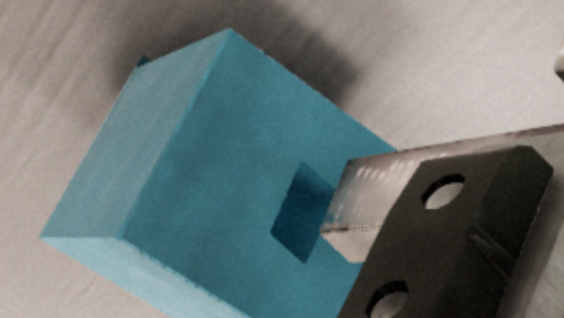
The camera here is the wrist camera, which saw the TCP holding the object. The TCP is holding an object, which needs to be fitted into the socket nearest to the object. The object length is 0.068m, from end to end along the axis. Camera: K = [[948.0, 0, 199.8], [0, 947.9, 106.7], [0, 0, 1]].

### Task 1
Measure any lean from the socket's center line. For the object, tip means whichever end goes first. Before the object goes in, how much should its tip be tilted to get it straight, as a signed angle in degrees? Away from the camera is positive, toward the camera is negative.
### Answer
+4°
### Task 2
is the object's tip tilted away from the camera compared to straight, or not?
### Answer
no
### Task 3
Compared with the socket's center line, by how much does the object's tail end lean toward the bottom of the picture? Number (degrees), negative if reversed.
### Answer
-1
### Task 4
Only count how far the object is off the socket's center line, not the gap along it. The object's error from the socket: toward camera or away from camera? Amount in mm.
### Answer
Toward camera, 5.1 mm.
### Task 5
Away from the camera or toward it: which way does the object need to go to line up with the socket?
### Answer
away
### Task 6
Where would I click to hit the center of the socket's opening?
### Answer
[303, 212]
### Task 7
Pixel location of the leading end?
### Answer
[348, 211]
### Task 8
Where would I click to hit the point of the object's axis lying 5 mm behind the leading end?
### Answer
[368, 209]
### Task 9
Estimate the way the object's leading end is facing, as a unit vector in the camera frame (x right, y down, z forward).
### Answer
[-0.50, 0.14, 0.86]
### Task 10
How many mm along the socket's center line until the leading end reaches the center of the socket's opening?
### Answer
21.6 mm
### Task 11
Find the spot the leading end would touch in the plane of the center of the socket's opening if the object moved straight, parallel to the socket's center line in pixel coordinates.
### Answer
[279, 214]
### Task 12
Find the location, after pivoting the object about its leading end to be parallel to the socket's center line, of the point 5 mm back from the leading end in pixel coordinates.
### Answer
[366, 210]
